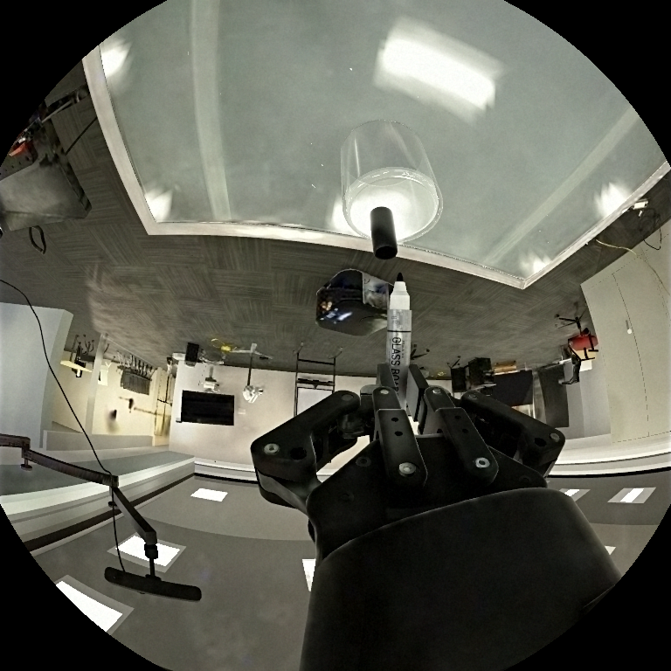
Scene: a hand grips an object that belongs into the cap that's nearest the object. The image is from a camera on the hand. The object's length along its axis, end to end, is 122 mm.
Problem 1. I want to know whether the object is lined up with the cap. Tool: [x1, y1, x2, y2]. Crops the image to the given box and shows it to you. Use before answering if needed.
[340, 210, 440, 310]
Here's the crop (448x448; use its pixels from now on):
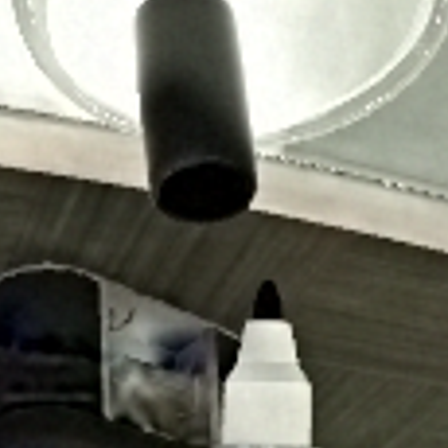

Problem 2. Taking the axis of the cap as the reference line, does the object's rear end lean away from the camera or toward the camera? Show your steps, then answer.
If it were straight, the object would be seen about 56° from end-on
It's seen about 80° from end-on
Its rear end leans 80 - 56 = 24° away from the camera, so its leading end points toward the camera
Answer: away

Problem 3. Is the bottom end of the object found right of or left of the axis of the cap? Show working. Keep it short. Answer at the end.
Leading end at [267, 280], cap at [204, 193]
Gap along the axis ≈ 13.9 mm
Pushed straight in, it lands at [258, 204]
Its miss has a component of 52.3 px right
Scale that way ≈ 6.65 px/mm
Offset = 52.3 / 6.65 = 7.9 mm
Answer: right

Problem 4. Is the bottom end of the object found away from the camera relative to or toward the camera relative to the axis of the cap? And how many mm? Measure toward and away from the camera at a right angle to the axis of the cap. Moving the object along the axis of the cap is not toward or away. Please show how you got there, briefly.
Leading end at [267, 280], cap at [204, 193]
Gap along the axis ≈ 13.9 mm
Pushed straight in, it lands at [258, 204]
Its miss has a component of 17.0 px away from the camera
Scale that way ≈ 4.1 px/mm
Offset = 17.0 / 4.1 = 4.1 mm
Answer: away, 4.1 mm

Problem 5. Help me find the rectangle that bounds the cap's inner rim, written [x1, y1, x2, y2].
[159, 164, 248, 220]

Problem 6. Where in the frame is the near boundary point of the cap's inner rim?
[199, 164]

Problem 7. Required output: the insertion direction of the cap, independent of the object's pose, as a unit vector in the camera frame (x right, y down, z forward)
[0.02, -0.94, 0.35]

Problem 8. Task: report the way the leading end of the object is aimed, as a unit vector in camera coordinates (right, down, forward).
[0.02, -1.00, -0.08]
